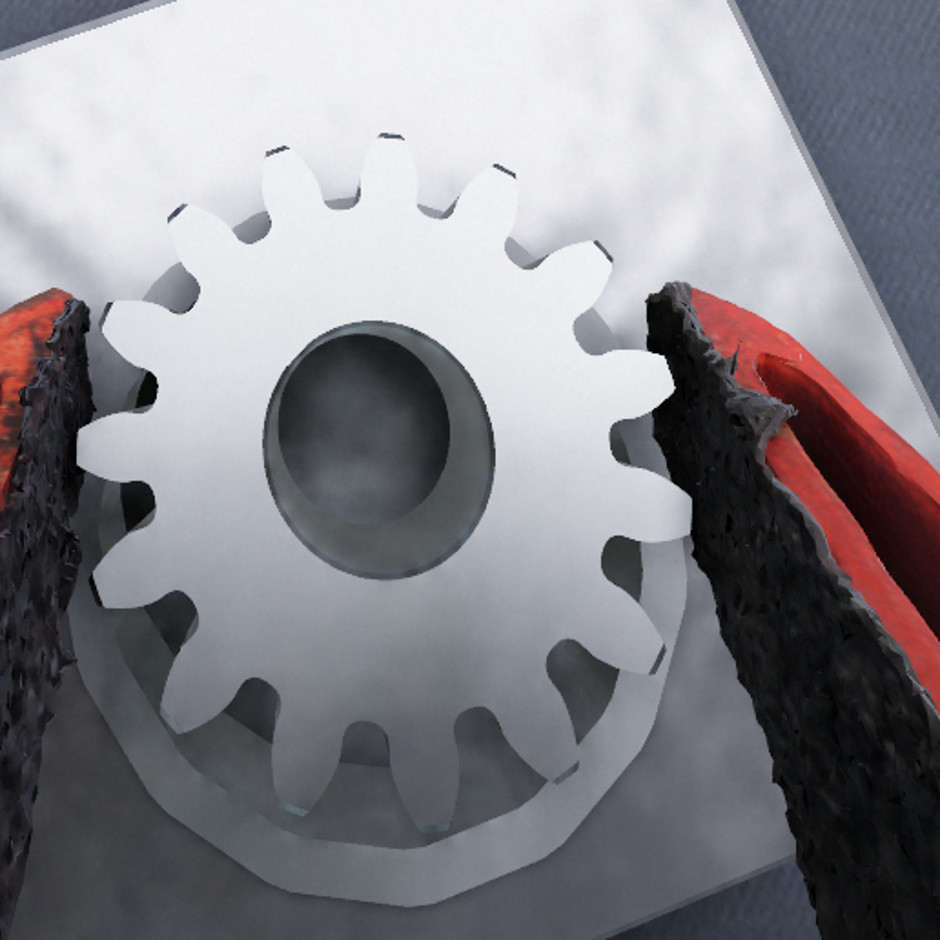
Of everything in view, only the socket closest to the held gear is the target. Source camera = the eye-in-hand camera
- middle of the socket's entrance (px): [368, 519]
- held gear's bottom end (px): [363, 426]
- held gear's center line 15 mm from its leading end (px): [371, 436]
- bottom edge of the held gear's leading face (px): [373, 717]
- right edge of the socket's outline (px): [641, 521]
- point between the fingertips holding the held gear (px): [362, 369]
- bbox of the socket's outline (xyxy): [99, 237, 638, 846]
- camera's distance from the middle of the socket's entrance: 11.6 cm
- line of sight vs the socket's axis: 12°
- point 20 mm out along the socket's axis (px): [391, 585]
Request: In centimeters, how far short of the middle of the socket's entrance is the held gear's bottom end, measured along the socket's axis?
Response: Hard to tell when looking along the axis: about 0.00 to 1.10 cm. A side view would help.
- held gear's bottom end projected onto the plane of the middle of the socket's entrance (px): [360, 420]
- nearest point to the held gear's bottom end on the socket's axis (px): [371, 528]
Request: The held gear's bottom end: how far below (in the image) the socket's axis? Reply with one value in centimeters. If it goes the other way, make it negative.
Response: -0.80
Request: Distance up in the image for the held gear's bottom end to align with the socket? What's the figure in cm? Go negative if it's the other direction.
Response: -0.80
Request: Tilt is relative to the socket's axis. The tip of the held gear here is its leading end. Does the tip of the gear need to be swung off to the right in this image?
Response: No.
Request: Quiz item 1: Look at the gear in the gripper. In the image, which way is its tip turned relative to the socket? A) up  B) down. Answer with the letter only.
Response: B
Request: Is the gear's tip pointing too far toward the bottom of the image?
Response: Yes
